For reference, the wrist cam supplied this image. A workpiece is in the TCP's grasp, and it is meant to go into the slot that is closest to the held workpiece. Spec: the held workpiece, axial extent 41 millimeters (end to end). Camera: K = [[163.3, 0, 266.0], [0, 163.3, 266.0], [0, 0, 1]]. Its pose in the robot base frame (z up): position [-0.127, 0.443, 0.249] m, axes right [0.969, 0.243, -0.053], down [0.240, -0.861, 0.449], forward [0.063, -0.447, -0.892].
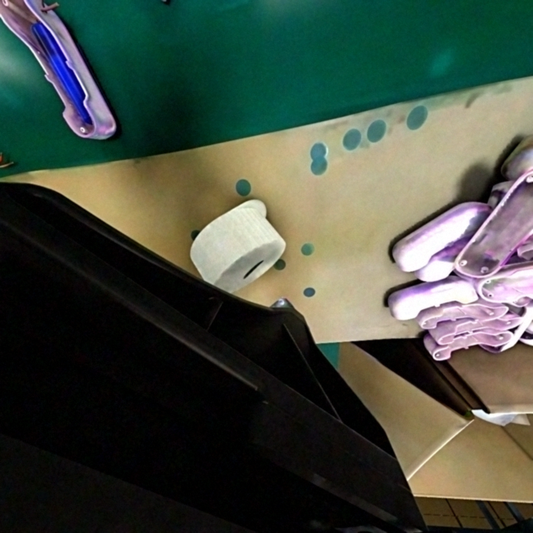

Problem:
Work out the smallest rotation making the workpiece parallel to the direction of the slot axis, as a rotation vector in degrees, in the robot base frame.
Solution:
[-1, -1, 0]
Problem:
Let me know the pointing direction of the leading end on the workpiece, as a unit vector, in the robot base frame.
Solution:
[-0.74, 0.42, -0.52]
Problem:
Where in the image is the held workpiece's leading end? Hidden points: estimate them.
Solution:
(274, 302)
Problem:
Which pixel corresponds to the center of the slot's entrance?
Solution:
(251, 270)
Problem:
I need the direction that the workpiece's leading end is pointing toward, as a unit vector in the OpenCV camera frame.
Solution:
[-0.59, -0.77, 0.23]
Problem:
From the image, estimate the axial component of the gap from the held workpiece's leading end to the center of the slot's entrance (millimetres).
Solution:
32.9 mm
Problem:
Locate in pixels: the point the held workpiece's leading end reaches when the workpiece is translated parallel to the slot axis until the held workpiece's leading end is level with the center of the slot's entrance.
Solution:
(250, 269)
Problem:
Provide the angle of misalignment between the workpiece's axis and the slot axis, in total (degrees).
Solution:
1°
